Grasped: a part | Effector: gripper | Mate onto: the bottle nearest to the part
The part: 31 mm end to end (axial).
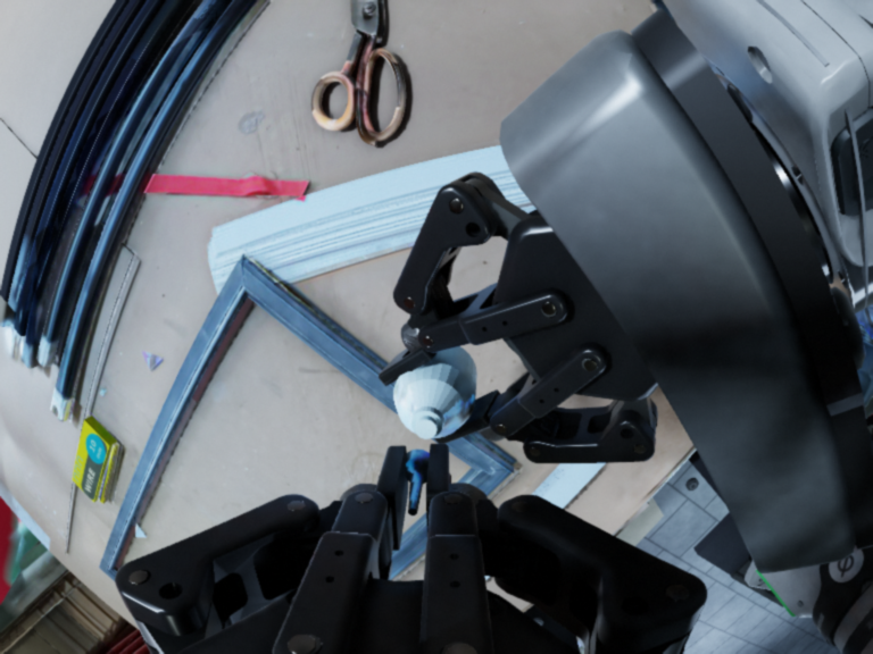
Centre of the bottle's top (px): [425, 429]
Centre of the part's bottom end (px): [418, 464]
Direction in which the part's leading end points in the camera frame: [0.04, -0.19, 0.98]
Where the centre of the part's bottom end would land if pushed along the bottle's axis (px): [423, 443]

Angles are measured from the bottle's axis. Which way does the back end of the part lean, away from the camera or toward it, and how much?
Toward the camera, 3 degrees.

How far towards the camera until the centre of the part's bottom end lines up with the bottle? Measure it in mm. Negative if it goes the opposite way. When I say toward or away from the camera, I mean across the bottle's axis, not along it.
+7

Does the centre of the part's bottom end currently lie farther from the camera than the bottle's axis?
Yes

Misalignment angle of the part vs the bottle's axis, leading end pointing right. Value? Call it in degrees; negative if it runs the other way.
-1
